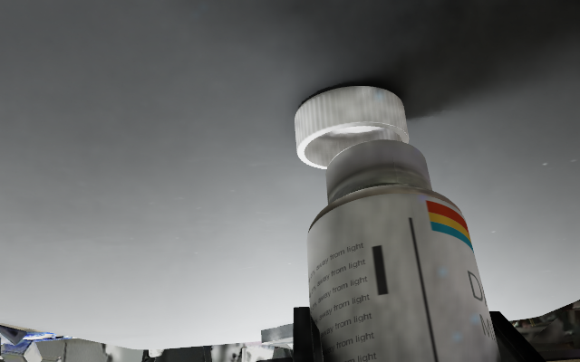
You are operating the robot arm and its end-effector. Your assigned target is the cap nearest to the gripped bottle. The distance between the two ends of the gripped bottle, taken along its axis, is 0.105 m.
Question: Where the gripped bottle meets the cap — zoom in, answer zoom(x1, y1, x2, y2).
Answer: zoom(200, 12, 550, 362)
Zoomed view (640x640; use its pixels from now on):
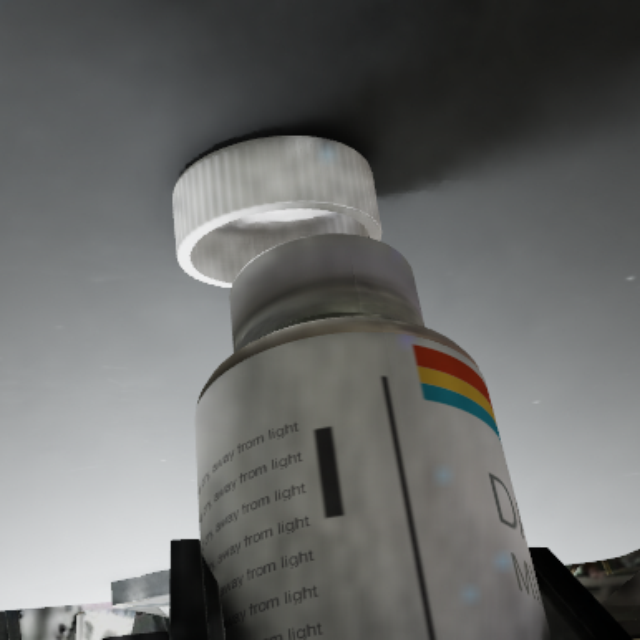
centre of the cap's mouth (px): (278, 250)
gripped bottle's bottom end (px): (321, 294)
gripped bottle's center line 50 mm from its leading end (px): (357, 540)
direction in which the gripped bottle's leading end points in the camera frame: [-0.02, -0.80, 0.60]
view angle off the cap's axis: 66 degrees
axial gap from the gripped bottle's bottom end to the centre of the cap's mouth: 10 mm
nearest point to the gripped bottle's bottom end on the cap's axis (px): (284, 299)
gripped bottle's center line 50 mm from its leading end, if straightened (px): (357, 562)
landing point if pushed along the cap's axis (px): (314, 245)
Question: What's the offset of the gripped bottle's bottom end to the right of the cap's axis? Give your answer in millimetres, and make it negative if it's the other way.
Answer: 7
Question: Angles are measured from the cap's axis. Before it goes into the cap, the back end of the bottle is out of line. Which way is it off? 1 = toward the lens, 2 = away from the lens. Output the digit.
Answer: 1
